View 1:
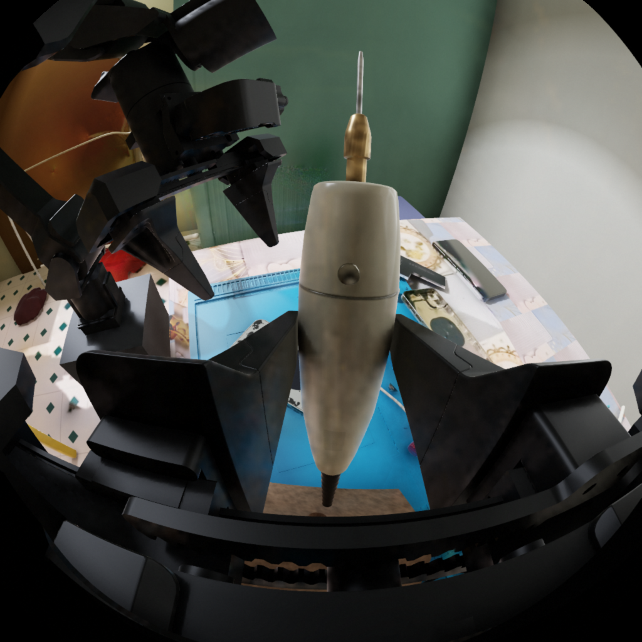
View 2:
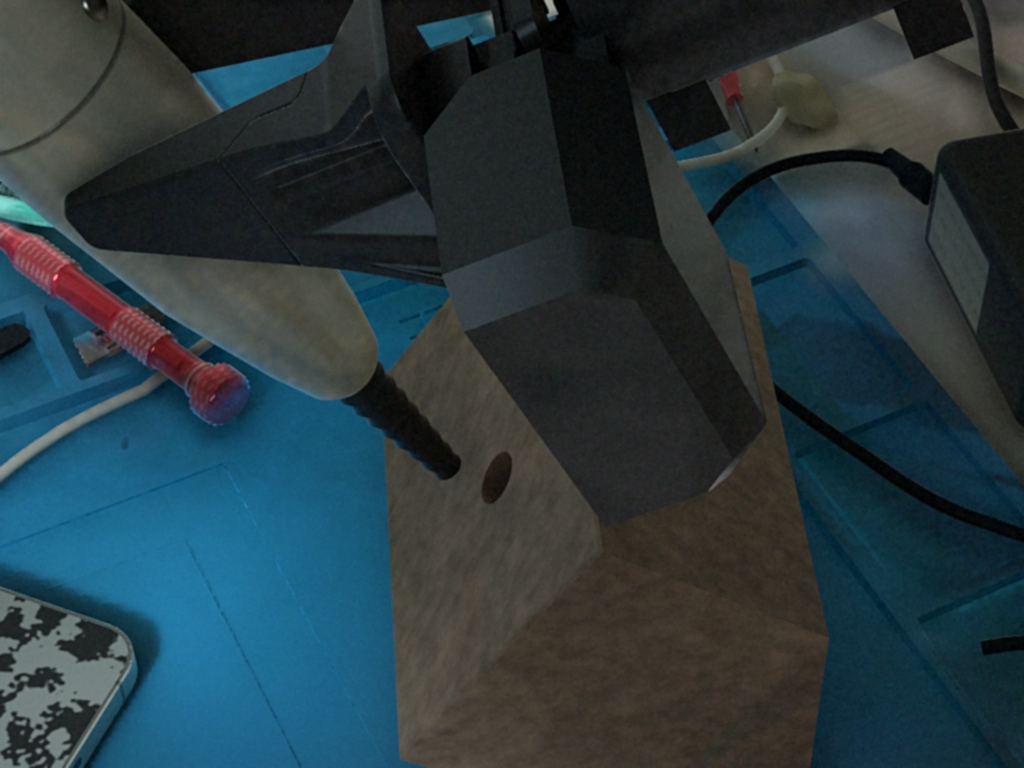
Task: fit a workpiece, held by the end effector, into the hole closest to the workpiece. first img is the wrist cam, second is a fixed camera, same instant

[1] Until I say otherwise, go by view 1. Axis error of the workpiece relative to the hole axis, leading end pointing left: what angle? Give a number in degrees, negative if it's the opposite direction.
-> -1

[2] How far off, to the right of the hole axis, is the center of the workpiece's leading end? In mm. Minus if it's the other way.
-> 4.4

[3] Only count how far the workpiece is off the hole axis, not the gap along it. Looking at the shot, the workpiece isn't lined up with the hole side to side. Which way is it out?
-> Right

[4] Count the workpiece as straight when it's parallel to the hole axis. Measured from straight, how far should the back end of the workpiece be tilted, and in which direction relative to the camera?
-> 27°, away from the camera

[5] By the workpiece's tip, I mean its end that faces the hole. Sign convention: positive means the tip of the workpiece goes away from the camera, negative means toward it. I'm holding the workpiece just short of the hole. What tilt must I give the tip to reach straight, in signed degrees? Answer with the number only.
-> -27

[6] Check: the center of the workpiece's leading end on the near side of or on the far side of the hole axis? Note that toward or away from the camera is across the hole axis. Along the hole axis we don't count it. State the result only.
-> Far side

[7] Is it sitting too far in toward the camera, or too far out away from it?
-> Too far out away from it
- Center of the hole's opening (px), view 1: (317, 517)
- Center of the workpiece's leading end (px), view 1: (327, 503)
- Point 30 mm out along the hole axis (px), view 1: (323, 475)
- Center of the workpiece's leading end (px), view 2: (448, 466)
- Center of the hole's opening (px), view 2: (496, 477)
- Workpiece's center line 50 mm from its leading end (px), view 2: (314, 337)
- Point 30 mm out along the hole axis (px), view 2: (369, 428)
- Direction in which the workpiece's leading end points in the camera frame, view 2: [0.49, 0.52, 0.70]
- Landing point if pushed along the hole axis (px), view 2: (477, 478)
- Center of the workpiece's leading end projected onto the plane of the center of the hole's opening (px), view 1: (325, 512)

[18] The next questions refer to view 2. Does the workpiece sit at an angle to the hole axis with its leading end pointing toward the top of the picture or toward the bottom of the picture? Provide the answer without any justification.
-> Down

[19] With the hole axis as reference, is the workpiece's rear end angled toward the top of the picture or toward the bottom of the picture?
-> Up
